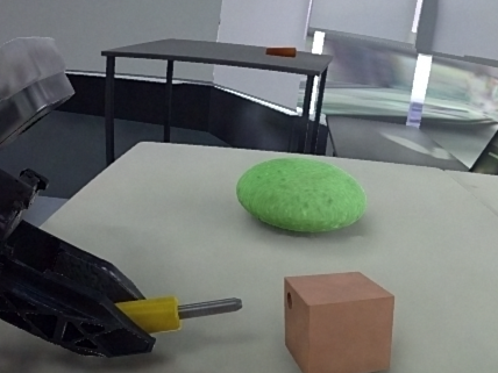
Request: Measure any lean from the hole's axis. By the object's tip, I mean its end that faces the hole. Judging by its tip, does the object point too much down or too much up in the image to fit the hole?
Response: up

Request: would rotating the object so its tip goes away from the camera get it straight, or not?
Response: yes

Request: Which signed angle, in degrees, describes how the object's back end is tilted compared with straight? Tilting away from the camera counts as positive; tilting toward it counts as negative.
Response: +8°
